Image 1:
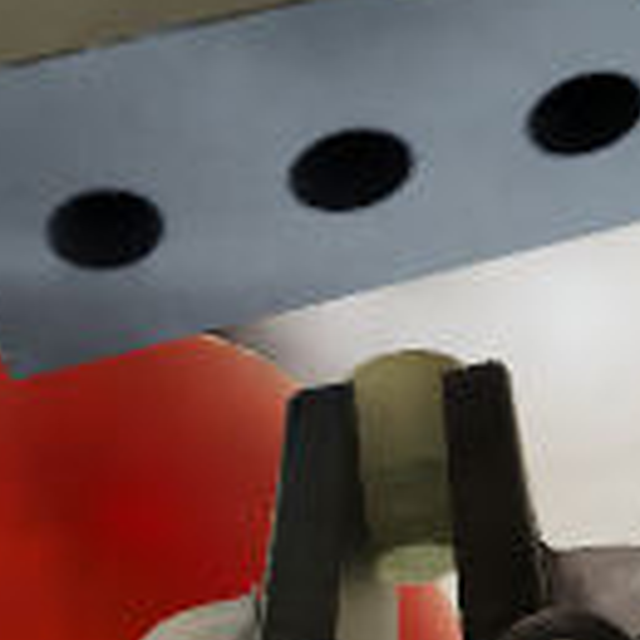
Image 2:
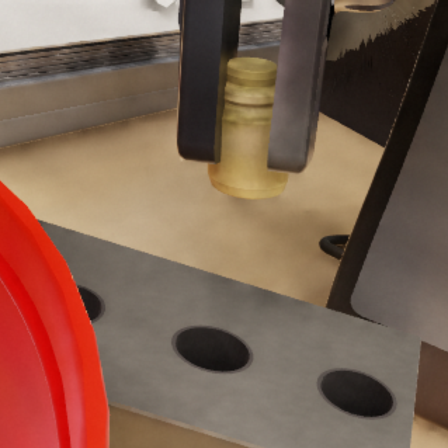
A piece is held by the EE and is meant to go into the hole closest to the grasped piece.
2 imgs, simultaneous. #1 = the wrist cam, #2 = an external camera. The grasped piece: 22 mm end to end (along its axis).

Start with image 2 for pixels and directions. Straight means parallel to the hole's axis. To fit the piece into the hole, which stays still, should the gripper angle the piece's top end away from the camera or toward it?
Angle the top end 3.3 degrees toward the camera.
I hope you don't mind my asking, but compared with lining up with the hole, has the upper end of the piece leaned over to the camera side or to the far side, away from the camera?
Far side
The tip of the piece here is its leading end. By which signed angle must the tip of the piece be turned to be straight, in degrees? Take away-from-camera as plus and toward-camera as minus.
+3.3°
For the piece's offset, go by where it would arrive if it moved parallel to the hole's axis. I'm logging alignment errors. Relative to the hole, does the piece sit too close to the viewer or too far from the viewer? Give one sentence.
It sits too far from the viewer.
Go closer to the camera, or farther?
Closer.
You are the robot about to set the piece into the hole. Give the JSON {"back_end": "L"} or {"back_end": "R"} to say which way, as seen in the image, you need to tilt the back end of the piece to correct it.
{"back_end": "R"}
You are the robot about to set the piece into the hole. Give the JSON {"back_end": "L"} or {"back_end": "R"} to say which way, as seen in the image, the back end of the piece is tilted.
{"back_end": "L"}
